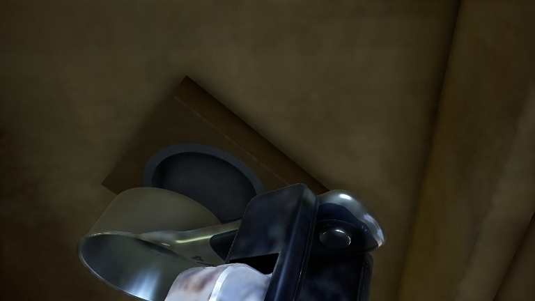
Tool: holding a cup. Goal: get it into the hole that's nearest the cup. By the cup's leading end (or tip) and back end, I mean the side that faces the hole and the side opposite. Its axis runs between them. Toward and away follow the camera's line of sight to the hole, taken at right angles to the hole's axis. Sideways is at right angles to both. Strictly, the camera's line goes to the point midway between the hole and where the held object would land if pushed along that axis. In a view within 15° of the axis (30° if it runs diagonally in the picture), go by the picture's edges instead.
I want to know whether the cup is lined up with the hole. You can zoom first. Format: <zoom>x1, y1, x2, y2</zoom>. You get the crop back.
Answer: <zoom>70, 60, 310, 300</zoom>
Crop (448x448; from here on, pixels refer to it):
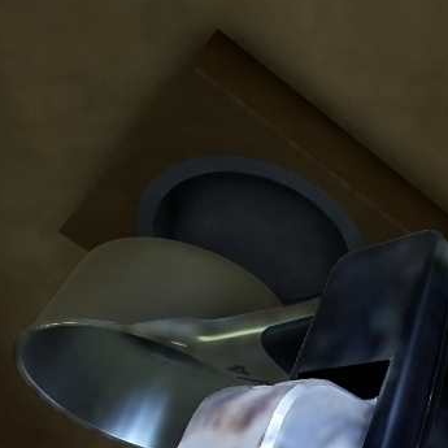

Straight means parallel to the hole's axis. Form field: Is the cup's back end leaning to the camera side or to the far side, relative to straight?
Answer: The back end leans 7.5° to the far side.

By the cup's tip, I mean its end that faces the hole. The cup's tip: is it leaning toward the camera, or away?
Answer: toward

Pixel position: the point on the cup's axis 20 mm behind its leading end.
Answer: (155, 379)

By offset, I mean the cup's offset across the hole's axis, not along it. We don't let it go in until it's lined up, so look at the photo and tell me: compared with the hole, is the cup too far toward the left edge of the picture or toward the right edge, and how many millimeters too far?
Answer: Toward the left edge, 8.6 mm

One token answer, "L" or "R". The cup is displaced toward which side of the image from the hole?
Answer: L

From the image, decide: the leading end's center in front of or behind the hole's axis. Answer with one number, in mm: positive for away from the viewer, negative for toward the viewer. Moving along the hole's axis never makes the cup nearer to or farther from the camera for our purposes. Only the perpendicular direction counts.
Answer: -3.7

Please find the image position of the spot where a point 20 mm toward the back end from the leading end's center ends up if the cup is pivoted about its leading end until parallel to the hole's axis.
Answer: (154, 372)

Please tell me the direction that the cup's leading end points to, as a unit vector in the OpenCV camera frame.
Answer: [0.20, -0.69, 0.70]

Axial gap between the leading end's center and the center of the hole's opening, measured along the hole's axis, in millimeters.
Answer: 27.1 mm

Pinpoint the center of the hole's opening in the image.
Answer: (250, 253)

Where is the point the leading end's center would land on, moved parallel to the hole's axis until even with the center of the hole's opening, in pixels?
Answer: (226, 232)

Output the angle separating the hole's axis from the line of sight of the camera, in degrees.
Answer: 47.6

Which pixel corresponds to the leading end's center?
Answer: (189, 305)

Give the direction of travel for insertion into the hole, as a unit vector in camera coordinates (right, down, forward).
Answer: [0.18, -0.59, 0.79]
